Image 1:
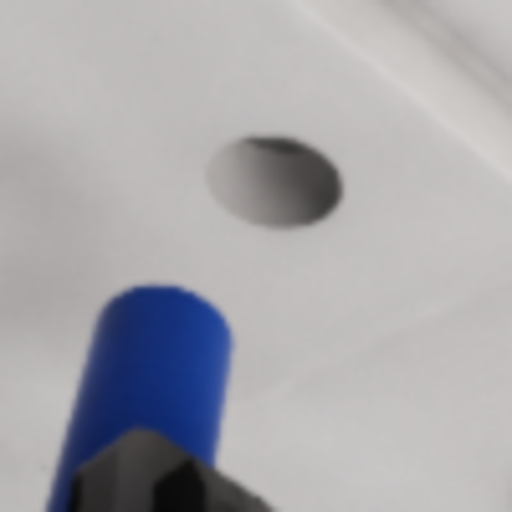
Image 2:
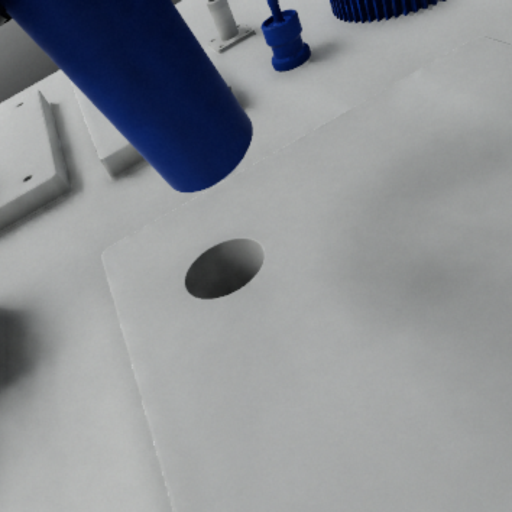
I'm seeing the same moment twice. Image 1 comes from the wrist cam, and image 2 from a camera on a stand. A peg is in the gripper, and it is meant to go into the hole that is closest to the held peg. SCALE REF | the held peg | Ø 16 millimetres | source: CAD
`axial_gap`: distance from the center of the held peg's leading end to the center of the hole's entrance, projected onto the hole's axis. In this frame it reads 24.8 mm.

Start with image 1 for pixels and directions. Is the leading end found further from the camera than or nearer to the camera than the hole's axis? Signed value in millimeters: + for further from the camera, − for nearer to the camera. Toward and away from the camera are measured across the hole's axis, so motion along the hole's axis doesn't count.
1.3
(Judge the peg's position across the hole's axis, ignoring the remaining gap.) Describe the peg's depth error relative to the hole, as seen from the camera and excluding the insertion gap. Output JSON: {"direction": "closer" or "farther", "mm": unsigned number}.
{"direction": "farther", "mm": 1.3}
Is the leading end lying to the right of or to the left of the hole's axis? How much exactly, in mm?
Left, 9.6 mm
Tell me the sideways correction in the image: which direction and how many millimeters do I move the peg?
Right, 9.6 mm
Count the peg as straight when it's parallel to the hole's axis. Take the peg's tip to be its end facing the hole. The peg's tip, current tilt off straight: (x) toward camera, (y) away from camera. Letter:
y
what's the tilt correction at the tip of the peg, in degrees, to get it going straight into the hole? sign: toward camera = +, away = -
+15°
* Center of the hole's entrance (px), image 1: (272, 184)
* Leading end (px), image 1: (163, 338)
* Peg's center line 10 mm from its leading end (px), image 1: (151, 396)
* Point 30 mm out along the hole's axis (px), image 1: (243, 384)
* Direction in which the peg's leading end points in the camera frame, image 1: [0.16, -0.69, 0.70]
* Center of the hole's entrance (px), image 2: (223, 267)
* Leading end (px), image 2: (209, 152)
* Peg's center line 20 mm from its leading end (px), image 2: (123, 44)
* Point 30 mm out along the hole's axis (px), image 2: (146, 129)
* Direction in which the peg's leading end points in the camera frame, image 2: [0.46, 0.41, 0.79]
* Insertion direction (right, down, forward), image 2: [0.35, 0.62, 0.70]
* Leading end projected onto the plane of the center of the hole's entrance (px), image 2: (266, 267)
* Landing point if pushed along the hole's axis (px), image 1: (194, 178)
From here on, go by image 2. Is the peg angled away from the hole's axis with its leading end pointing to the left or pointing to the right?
Right
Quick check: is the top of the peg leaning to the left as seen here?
Yes.
